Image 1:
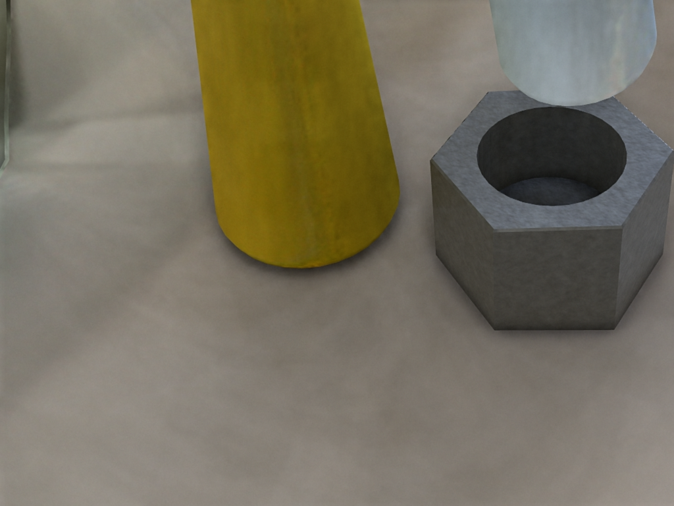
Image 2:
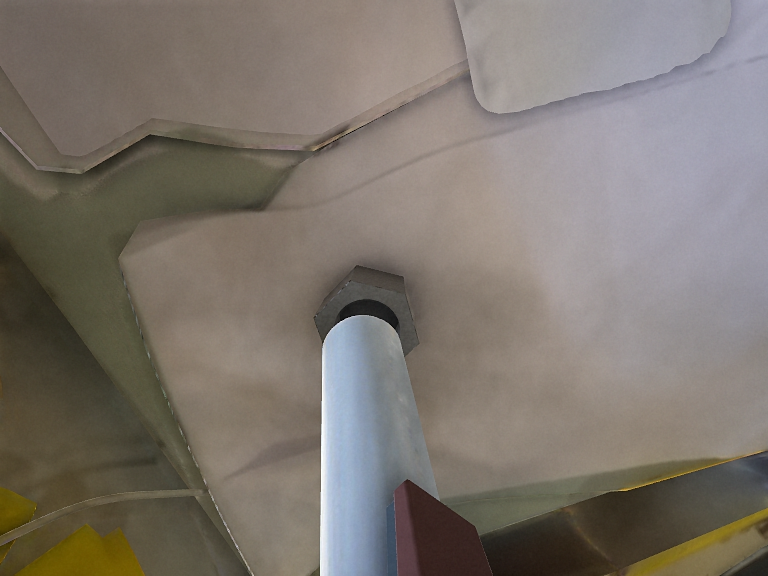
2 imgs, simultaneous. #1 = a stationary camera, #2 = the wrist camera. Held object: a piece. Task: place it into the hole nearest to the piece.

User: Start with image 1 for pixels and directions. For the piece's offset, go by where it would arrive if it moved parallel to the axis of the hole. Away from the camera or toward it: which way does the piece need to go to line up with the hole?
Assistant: away
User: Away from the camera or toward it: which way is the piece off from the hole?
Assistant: toward
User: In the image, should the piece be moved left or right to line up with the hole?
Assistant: Left
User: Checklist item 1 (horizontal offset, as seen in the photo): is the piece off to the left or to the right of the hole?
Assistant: Right
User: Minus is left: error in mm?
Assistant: 6 mm
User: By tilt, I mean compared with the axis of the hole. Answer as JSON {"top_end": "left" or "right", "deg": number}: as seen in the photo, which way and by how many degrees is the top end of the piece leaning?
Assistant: {"top_end": "left", "deg": 8}
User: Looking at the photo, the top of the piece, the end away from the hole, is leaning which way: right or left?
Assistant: left
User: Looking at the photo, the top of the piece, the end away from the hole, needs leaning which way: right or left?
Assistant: right
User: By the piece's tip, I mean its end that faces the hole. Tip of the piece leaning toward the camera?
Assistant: No
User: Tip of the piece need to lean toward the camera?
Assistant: Yes
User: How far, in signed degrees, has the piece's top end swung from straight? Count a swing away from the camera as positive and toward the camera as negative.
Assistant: -6°
